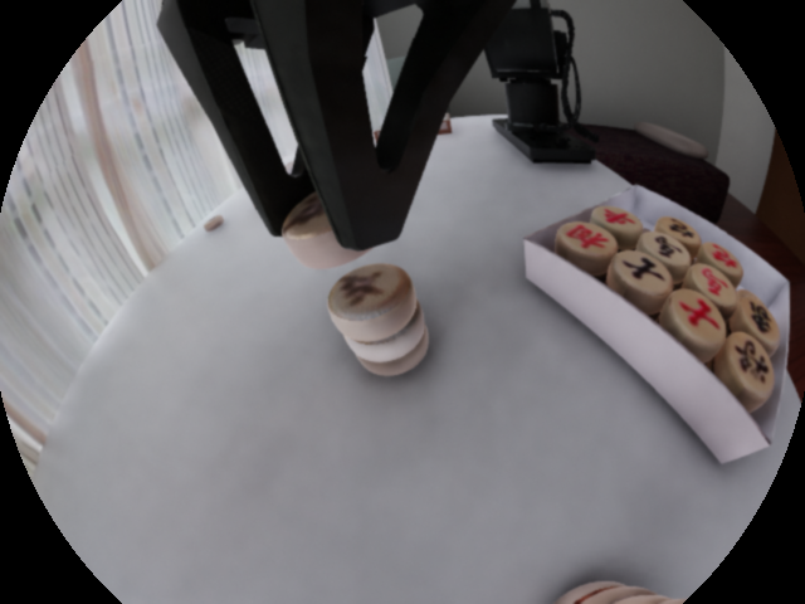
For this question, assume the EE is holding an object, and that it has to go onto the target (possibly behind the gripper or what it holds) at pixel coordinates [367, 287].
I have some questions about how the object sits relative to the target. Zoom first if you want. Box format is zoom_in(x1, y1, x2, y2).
zoom_in(260, 190, 440, 370)
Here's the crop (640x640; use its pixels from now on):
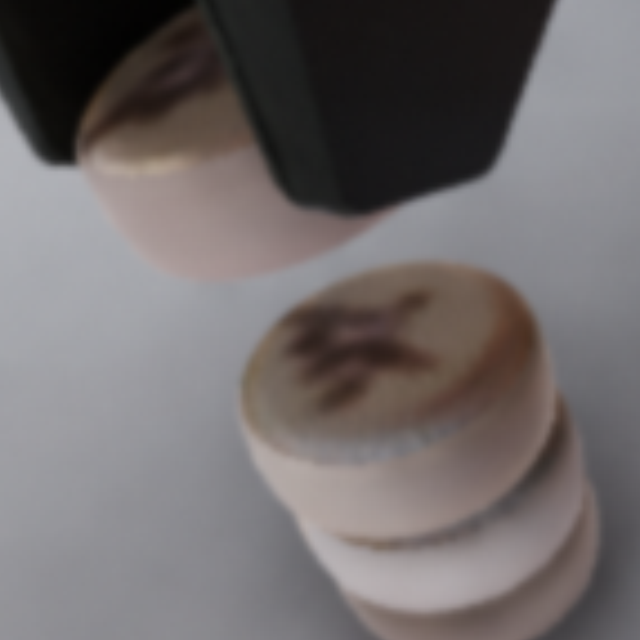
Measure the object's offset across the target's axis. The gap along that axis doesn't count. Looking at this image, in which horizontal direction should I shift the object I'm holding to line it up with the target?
To the right.
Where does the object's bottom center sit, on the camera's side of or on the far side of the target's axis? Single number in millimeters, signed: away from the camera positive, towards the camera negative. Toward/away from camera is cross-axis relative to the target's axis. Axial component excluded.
-1
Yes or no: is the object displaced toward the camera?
Yes
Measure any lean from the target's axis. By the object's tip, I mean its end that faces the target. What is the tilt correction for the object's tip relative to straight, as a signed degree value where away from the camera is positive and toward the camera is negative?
-4°
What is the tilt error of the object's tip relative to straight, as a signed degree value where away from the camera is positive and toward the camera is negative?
+4°
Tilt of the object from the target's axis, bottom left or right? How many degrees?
7 deg right
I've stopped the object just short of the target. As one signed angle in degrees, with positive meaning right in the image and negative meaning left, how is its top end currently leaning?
-7°
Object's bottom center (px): [300, 160]
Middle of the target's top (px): [380, 346]
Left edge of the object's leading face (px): [138, 242]
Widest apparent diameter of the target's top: 312 px
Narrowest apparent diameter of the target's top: 189 px
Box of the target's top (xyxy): [235, 253, 533, 462]
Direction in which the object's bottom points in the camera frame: [0.28, 0.62, 0.73]
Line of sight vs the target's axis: 53 deg
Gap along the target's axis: 19 mm
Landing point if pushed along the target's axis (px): [373, 360]
